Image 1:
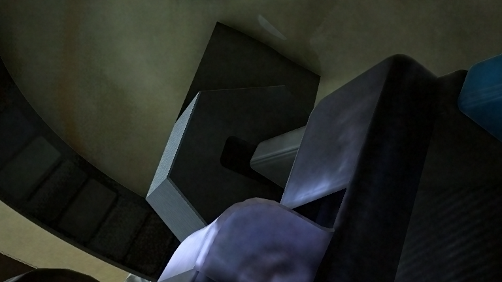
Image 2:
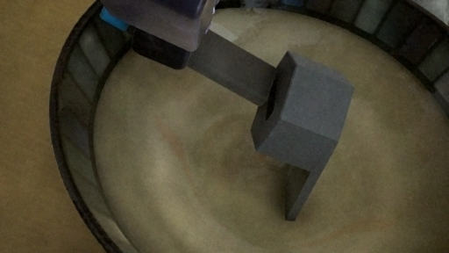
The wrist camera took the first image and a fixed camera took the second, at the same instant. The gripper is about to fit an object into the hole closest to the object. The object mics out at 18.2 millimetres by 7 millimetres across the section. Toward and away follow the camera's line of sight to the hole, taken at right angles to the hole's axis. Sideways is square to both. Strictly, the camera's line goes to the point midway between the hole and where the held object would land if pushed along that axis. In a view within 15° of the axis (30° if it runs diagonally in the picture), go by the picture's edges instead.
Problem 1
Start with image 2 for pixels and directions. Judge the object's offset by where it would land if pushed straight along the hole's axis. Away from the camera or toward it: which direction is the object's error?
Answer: Away from the camera.
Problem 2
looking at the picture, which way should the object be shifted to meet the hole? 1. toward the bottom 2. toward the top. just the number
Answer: 1
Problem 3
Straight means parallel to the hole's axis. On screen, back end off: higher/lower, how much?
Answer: Higher, 7.7°
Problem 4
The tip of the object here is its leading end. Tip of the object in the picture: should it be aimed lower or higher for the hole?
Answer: higher
